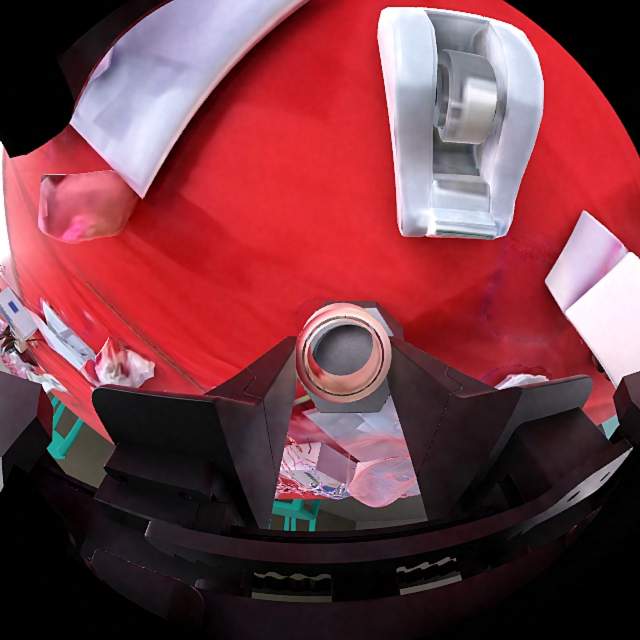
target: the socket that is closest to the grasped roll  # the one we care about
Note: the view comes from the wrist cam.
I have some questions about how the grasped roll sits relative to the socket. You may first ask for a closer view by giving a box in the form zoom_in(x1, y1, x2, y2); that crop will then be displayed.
zoom_in(260, 230, 480, 450)
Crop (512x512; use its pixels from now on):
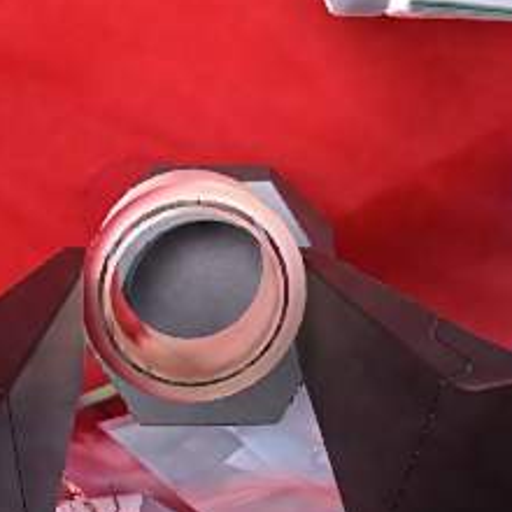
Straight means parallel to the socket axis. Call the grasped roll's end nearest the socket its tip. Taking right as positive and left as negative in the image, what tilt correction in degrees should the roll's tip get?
7.5°
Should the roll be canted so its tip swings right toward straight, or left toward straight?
Right
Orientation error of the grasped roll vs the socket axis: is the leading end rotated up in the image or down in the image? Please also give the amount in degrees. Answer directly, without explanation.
up, 11.5°
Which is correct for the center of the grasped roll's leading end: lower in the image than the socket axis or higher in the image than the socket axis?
higher
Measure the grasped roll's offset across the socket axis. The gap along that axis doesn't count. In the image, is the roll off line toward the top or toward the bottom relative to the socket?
Toward the top
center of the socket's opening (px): (204, 307)
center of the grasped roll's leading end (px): (190, 268)
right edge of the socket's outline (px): (293, 307)
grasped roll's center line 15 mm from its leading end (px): (194, 292)
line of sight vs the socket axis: 7.8°
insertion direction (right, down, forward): [0.17, 0.04, 0.98]
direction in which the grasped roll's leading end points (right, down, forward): [0.04, -0.16, 0.99]
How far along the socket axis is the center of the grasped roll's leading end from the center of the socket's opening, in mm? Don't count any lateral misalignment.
Unclear from nearly end-on: probably 14 to 29 mm. A side view would settle it.
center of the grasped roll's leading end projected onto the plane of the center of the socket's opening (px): (198, 263)
